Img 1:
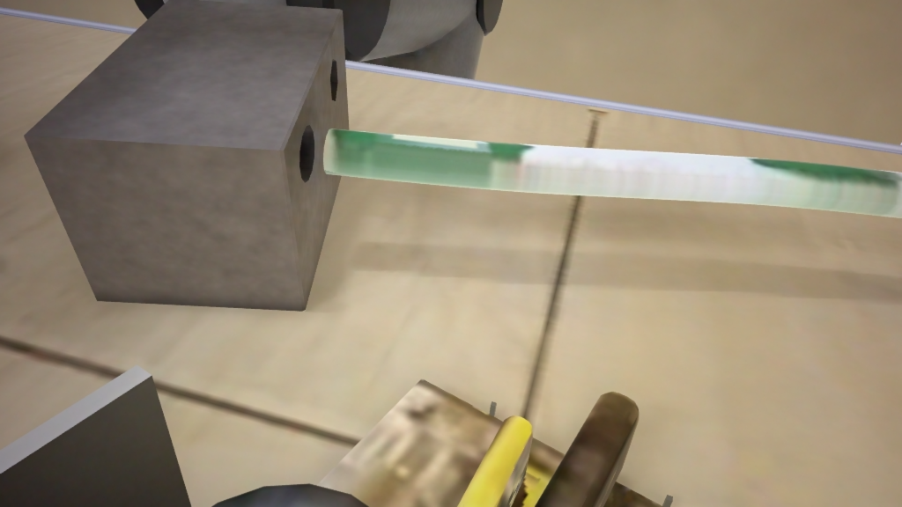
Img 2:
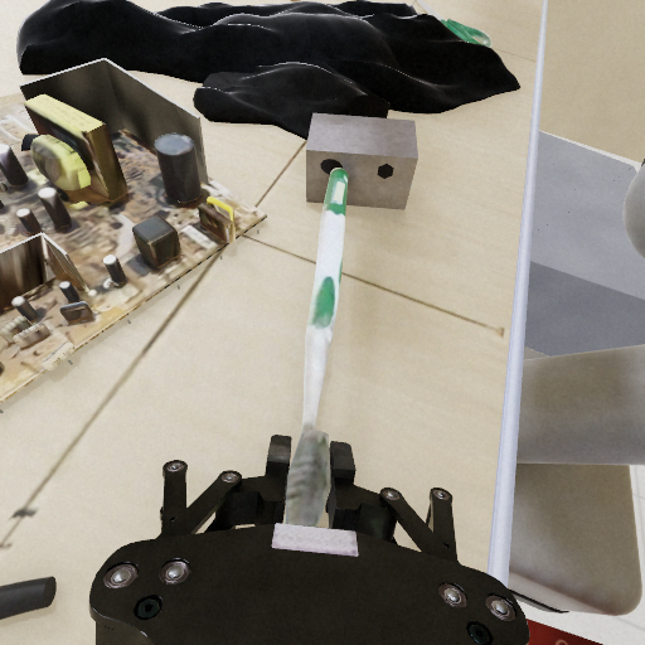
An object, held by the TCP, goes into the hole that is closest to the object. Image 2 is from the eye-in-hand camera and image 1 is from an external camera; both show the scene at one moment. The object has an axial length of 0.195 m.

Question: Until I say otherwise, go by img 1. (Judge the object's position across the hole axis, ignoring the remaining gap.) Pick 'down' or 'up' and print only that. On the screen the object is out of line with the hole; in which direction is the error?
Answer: up
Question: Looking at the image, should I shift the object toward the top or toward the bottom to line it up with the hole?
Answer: Shift it toward the bottom of the image.
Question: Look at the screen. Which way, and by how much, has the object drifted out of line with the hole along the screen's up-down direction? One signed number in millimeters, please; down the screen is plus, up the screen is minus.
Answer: -0.8 mm
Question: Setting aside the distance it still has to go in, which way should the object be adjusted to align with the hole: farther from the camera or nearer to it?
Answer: Nearer
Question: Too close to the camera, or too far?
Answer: Too far.
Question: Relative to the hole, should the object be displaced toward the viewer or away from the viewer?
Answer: Toward the viewer
